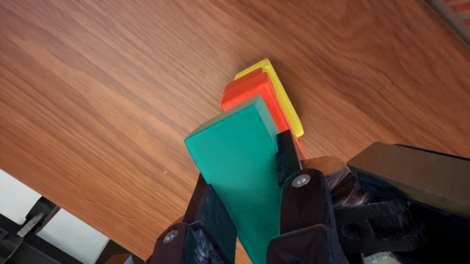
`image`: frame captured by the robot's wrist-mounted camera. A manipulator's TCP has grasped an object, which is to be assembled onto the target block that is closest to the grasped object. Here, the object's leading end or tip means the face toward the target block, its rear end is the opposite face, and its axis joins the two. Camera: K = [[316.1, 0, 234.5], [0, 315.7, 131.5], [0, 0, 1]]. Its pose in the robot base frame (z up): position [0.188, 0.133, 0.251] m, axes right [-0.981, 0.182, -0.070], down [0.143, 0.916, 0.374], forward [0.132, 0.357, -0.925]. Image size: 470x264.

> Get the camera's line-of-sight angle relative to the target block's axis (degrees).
23 degrees
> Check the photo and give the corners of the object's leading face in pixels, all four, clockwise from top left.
(201, 123), (260, 93), (320, 211), (263, 234)
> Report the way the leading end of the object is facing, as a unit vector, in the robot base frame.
[-0.04, 0.15, -0.99]
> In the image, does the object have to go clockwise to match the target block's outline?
Yes.
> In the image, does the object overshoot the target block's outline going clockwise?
No.
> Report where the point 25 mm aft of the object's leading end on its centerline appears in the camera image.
(258, 191)
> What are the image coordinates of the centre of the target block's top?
(266, 139)
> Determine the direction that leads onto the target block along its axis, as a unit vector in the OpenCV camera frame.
[0.07, -0.37, 0.92]
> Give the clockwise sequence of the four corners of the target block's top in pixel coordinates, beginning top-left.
(217, 104), (268, 80), (311, 172), (264, 190)
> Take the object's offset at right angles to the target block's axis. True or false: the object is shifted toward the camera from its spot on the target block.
True
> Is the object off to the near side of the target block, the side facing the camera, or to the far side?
near
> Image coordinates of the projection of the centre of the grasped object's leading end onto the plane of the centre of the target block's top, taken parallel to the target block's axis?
(261, 134)
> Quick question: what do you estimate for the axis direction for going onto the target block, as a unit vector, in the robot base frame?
[0.00, 0.00, -1.00]
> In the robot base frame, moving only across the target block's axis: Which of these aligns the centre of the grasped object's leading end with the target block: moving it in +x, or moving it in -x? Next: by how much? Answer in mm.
-x, 2 mm
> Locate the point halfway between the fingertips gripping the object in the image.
(256, 168)
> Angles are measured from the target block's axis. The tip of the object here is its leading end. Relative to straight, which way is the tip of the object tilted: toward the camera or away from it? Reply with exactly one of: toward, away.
away
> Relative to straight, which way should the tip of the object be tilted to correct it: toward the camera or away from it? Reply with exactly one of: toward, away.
toward
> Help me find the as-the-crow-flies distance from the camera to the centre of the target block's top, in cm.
17.7 cm
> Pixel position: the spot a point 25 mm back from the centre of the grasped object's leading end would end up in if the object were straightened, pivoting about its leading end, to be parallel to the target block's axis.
(262, 200)
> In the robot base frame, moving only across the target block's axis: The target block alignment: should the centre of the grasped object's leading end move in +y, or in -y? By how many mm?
+y, 4 mm
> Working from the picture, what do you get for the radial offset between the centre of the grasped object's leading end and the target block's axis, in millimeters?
4 mm
